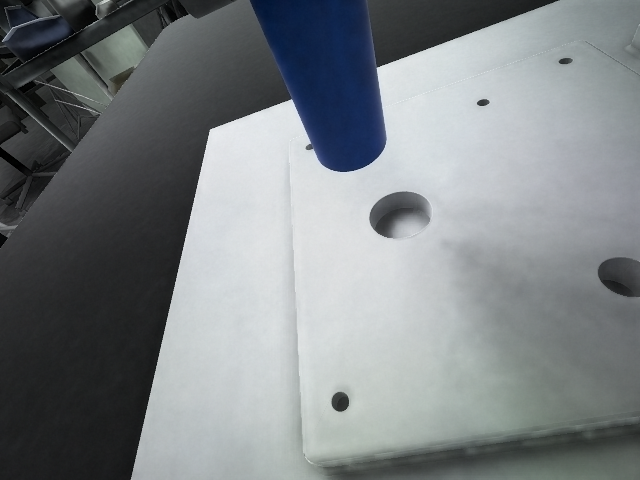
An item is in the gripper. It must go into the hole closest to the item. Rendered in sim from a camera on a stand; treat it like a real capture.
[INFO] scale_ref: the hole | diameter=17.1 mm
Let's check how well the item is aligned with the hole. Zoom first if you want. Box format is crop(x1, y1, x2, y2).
crop(160, 0, 520, 360)
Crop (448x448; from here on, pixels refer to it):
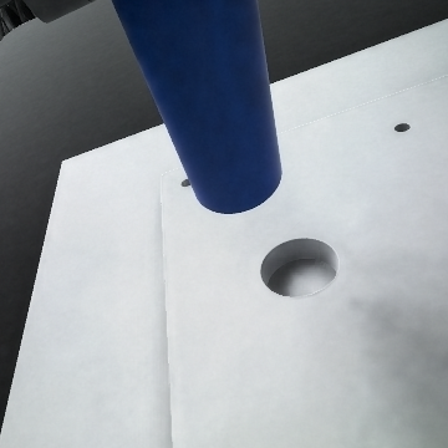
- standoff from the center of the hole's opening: 27.5 mm
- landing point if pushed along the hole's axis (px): (265, 275)
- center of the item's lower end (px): (237, 179)
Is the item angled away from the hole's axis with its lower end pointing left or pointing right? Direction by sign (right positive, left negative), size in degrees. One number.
-1.1
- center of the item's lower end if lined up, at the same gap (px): (278, 165)
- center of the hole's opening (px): (298, 265)
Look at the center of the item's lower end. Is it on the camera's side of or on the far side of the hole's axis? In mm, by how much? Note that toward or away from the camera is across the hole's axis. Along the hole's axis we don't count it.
camera's side, 0.5 mm
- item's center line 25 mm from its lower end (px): (198, 43)
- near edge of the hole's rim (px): (306, 295)
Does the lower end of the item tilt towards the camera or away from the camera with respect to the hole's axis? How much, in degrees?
away, 9.9°
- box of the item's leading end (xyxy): [194, 146, 282, 215]
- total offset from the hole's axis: 7.7 mm
